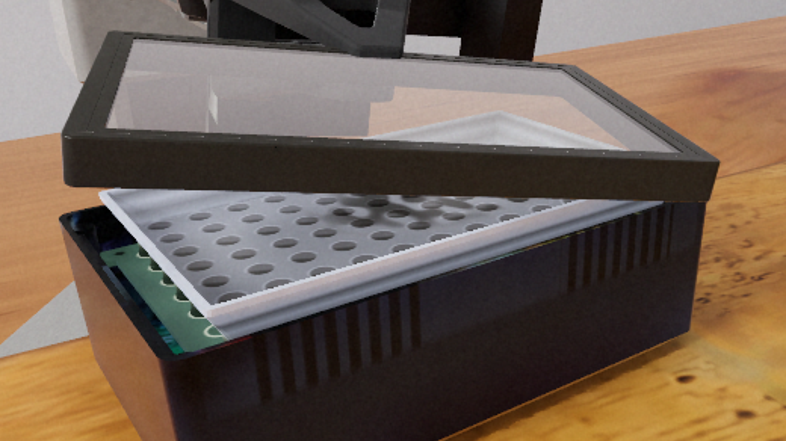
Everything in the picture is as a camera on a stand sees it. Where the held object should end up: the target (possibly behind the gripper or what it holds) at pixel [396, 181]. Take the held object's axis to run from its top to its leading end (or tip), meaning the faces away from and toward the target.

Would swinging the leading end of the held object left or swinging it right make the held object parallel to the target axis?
Right
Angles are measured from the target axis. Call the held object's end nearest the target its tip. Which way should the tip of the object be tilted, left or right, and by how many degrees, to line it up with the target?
Right, 9.0 degrees
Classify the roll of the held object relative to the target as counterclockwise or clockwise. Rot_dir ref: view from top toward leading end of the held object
Clockwise
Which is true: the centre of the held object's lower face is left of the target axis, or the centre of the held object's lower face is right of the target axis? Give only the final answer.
Left
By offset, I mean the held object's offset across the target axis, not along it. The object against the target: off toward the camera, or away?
away
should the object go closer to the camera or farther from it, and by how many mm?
closer to the camera, 3 mm
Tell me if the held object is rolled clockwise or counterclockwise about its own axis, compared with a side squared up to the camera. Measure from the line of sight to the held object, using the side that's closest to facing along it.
Counterclockwise
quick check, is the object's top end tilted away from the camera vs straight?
no
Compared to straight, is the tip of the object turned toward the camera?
No
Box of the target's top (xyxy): [95, 109, 693, 312]
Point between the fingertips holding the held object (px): (372, 75)
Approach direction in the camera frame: [0.03, 0.92, 0.39]
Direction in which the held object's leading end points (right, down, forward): [-0.13, 0.90, 0.40]
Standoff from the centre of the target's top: 13 mm
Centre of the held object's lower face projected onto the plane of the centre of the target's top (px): (388, 177)
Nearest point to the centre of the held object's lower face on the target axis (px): (393, 131)
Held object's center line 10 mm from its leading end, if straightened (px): (382, 89)
